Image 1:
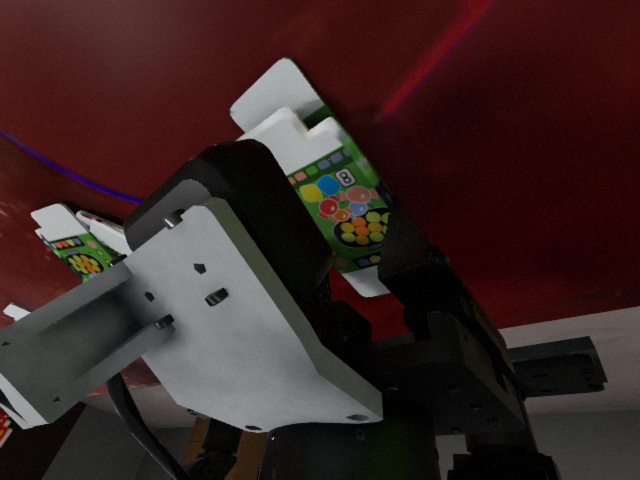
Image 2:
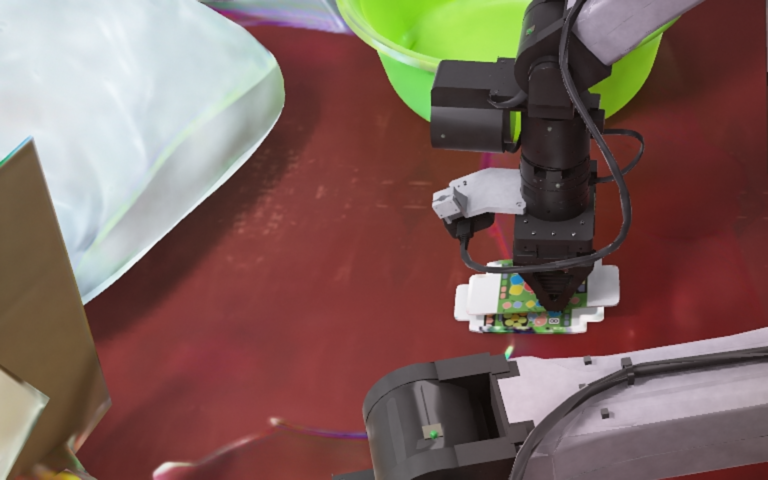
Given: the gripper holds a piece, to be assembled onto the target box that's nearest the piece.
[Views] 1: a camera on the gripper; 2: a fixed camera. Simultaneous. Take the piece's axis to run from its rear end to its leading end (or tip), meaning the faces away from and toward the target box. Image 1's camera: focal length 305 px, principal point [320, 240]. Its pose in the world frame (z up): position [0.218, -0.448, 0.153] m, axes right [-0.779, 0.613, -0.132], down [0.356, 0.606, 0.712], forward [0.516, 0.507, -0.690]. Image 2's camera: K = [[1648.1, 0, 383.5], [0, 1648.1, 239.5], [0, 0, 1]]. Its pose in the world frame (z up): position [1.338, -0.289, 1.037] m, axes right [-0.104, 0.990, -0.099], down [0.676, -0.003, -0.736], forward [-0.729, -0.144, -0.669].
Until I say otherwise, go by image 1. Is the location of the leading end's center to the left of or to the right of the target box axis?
Right
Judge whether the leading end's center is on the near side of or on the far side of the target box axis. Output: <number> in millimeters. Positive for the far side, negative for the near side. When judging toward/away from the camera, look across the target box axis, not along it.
4
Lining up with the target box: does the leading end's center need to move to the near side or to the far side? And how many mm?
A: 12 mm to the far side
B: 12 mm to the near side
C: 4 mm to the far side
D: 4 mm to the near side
D
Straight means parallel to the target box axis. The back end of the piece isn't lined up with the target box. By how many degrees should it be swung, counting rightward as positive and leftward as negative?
+8°
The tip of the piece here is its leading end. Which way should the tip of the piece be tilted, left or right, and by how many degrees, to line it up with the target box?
Left, 8 degrees
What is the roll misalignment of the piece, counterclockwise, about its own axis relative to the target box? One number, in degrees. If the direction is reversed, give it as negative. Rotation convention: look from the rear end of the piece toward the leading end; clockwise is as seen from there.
1
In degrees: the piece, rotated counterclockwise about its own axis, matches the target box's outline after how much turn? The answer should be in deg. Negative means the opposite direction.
-1
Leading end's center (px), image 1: [344, 217]
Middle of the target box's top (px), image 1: [325, 186]
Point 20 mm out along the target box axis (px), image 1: [320, 207]
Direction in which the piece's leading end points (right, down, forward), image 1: [0.27, -0.69, 0.68]
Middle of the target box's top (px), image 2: [528, 307]
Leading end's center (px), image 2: [542, 284]
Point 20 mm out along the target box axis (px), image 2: [527, 291]
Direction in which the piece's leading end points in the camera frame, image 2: [0.20, 0.66, 0.72]
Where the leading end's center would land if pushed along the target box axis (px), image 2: [543, 301]
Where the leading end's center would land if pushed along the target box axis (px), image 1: [347, 195]
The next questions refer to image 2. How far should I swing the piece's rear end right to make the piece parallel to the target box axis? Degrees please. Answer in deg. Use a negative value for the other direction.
6
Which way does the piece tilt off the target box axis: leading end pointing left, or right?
Right
